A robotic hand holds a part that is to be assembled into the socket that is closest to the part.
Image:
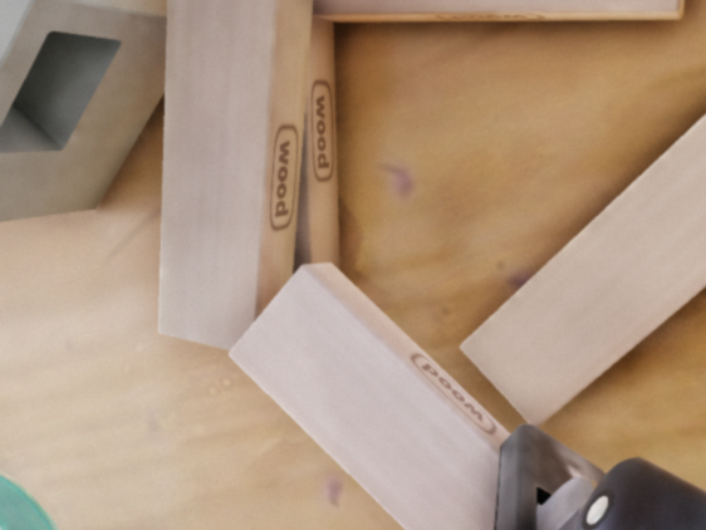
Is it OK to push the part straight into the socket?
No. Roll the part 9° counterclockwise, as seen from its tail end. Then guide it straight in.
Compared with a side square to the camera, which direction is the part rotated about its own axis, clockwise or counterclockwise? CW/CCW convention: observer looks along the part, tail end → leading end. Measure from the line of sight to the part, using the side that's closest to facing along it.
Counterclockwise
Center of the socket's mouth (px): (56, 95)
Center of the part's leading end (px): (279, 306)
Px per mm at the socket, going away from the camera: 3.1
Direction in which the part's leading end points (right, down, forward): [-0.72, -0.68, 0.08]
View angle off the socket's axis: 57°
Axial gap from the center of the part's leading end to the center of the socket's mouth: 64.1 mm
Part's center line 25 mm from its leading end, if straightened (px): (369, 390)
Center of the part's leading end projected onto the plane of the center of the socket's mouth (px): (56, 97)
